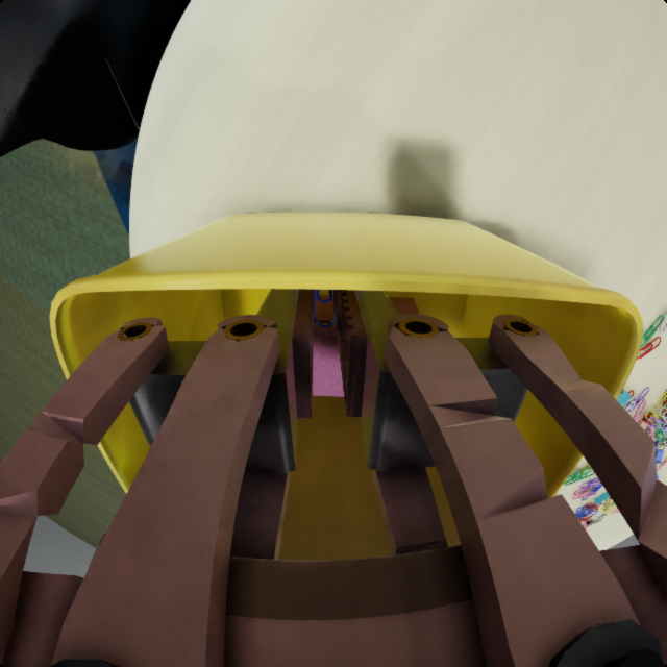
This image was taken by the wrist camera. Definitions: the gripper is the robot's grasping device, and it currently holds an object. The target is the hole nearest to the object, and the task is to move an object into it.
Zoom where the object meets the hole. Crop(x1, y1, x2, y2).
crop(260, 270, 370, 380)
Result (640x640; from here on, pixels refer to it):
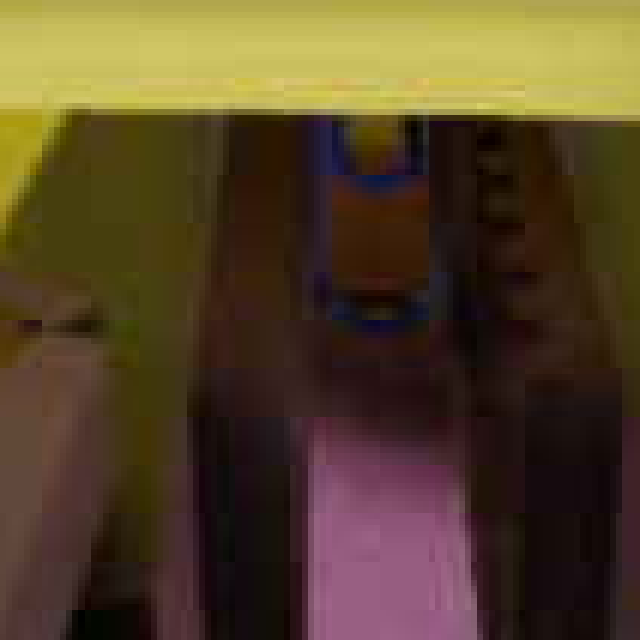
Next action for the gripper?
Roll the object 16° counterclockwise, as seen from its tail end. Move the object 7.3 mm away from the camera. Then push it straight in.
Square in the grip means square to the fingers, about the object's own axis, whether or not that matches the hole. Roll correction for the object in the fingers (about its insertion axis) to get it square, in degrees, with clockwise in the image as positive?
-22°
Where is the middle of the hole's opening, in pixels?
(381, 300)
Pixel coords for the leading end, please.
(375, 332)
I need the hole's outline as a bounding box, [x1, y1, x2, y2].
[301, 289, 460, 310]
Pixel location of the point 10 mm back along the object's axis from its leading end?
(374, 185)
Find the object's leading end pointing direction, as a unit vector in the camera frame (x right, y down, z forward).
[-0.01, 0.88, 0.47]
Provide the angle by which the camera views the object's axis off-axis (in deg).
63
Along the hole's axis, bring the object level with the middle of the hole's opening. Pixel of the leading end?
(375, 350)
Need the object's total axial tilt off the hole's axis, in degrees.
0
